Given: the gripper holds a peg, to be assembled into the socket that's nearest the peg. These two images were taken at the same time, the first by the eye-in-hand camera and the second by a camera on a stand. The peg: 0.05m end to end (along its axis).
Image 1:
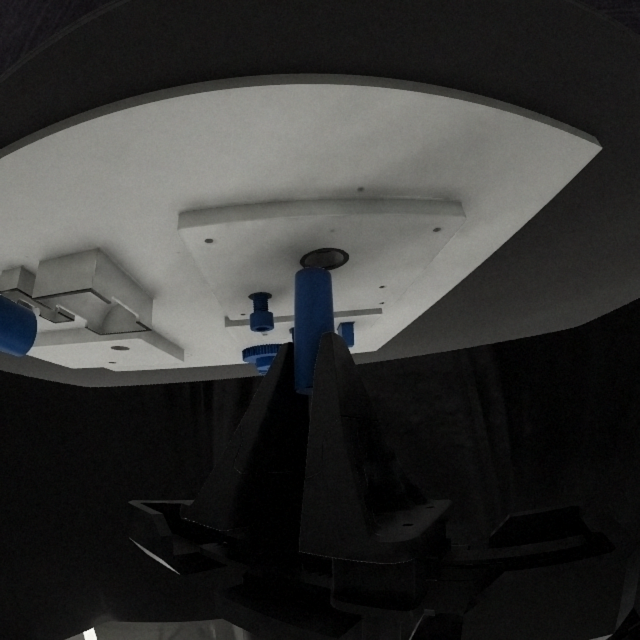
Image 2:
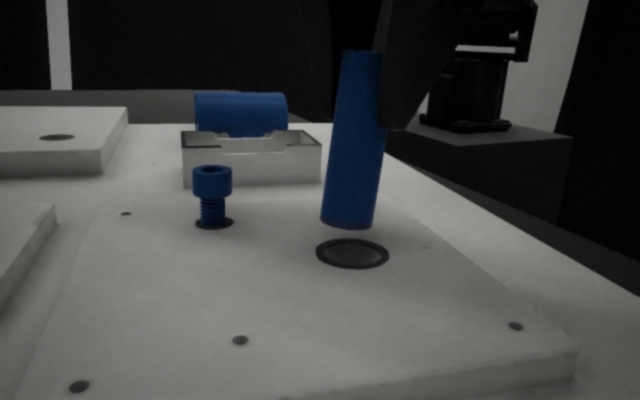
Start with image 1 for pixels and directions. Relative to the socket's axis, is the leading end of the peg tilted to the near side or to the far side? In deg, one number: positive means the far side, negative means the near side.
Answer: 8

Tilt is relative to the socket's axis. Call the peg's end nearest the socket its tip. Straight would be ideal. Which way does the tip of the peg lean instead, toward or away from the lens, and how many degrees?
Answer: Away from the lens, 8°

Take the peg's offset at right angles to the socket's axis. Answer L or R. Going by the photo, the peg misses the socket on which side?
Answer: L

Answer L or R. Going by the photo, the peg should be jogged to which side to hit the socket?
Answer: R

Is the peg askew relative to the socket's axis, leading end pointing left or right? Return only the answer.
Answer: right

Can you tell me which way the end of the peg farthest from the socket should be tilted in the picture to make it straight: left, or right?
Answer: Right
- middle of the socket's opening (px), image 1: [324, 260]
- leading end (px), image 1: [313, 276]
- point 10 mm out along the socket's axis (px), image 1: [327, 280]
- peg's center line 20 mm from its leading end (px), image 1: [313, 318]
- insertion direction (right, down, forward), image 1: [-0.11, -0.95, 0.28]
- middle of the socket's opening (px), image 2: [352, 252]
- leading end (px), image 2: [345, 223]
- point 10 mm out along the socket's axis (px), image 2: [354, 221]
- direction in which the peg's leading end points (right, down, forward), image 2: [-0.13, 0.97, 0.19]
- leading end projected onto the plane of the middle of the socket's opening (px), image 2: [344, 245]
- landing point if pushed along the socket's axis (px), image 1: [311, 261]

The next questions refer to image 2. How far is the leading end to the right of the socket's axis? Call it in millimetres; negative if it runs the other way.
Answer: -2.5

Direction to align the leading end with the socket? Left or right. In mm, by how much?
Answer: 2.5 mm right
